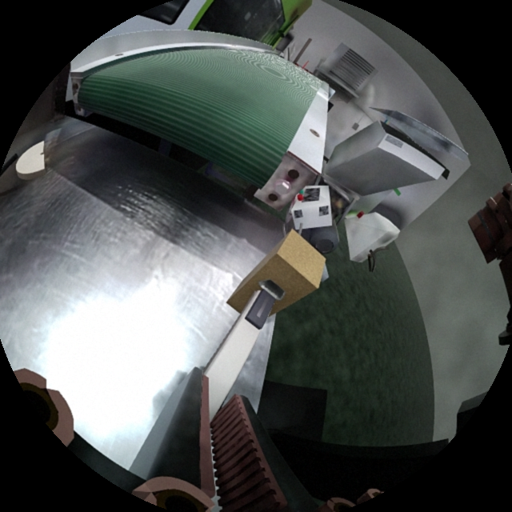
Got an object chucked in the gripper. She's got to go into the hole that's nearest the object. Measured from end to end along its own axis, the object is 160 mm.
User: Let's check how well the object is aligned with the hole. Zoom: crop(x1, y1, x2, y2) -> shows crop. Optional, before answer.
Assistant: crop(210, 250, 340, 380)
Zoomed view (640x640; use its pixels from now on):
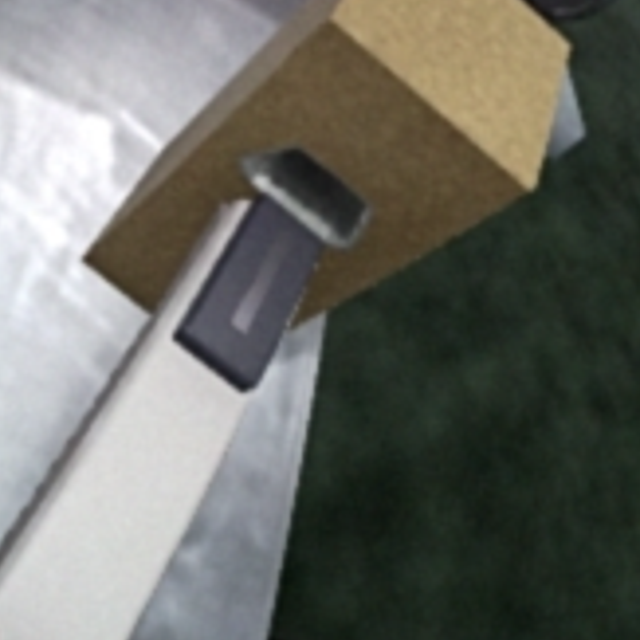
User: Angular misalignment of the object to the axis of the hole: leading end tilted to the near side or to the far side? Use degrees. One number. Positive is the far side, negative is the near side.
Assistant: 7.2
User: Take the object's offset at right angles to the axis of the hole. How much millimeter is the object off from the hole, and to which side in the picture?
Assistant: 2 mm to the left
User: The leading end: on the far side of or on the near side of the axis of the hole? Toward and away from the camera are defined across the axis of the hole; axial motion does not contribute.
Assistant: far side
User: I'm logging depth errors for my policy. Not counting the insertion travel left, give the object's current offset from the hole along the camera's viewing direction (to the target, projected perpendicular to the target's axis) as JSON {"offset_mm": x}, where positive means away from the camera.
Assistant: {"offset_mm": 5}
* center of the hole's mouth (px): [309, 194]
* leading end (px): [278, 227]
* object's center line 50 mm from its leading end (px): [118, 513]
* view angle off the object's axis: 45.1°
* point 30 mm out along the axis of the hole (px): [217, 358]
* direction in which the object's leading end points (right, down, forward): [0.37, -0.46, 0.80]
